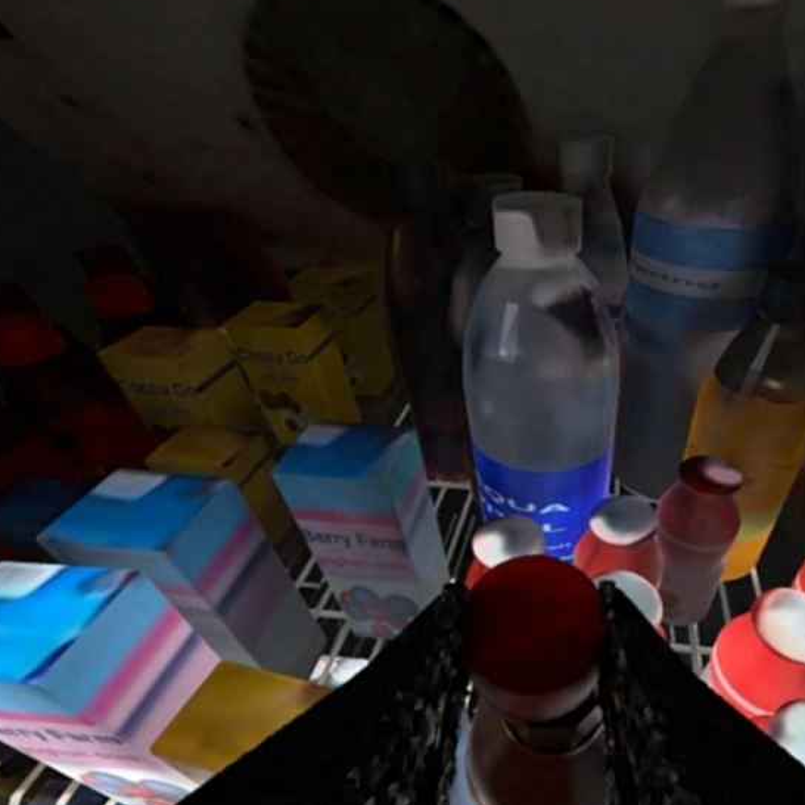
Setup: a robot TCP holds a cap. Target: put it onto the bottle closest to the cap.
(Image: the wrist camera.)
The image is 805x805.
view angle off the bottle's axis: 27°
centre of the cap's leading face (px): [534, 645]
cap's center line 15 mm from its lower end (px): [533, 618]

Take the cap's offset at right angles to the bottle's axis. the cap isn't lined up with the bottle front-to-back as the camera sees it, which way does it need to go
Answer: forward, toward the camera

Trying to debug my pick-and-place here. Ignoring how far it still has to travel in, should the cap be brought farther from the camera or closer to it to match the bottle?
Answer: Closer
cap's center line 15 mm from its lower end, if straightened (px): [533, 606]
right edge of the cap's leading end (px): [604, 643]
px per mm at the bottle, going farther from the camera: 4.2

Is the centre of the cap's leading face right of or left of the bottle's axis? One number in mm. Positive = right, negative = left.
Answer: -4
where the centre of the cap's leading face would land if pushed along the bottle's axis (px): [535, 663]

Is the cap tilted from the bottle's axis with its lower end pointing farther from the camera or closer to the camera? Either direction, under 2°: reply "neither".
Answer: farther

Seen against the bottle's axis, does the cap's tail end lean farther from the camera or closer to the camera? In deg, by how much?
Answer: closer, 10°
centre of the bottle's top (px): [552, 674]
